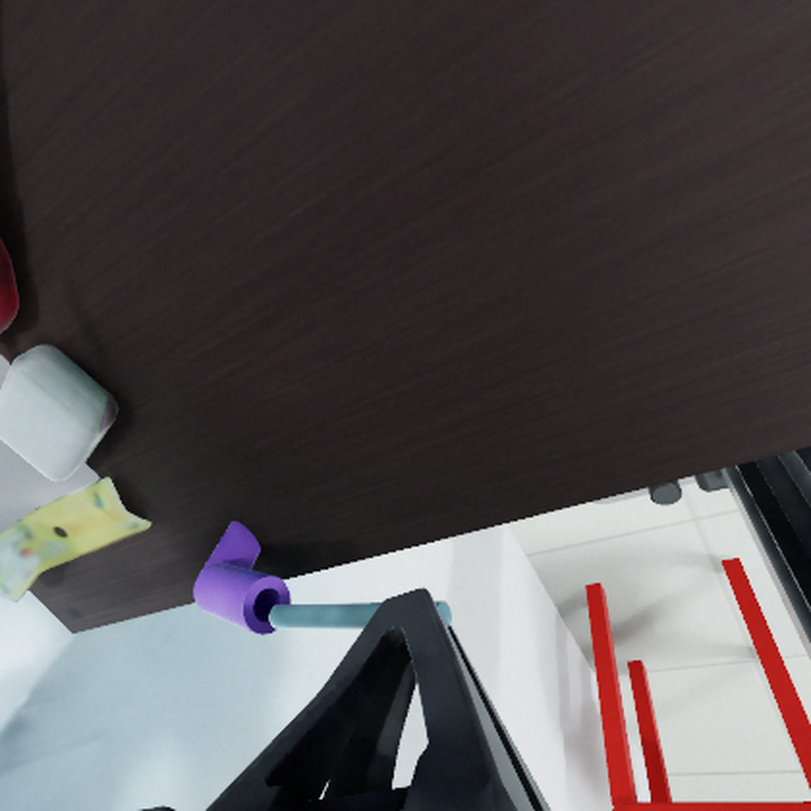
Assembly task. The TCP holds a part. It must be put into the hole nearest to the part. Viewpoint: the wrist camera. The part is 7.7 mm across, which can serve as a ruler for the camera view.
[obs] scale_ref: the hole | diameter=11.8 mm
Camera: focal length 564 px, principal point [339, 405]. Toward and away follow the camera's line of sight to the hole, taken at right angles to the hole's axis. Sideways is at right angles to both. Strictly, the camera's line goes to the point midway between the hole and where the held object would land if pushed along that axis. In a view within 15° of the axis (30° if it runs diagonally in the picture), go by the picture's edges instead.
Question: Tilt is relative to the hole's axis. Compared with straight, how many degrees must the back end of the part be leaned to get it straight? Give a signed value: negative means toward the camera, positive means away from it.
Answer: -6°

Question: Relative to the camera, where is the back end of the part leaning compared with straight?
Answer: Away from the camera

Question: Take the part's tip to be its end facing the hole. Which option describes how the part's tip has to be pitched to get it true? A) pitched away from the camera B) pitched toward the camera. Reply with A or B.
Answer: A

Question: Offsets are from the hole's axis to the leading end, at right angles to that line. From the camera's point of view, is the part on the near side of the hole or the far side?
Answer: The far side.

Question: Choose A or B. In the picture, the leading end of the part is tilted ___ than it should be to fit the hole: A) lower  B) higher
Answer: A

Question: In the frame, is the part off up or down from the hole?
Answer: down
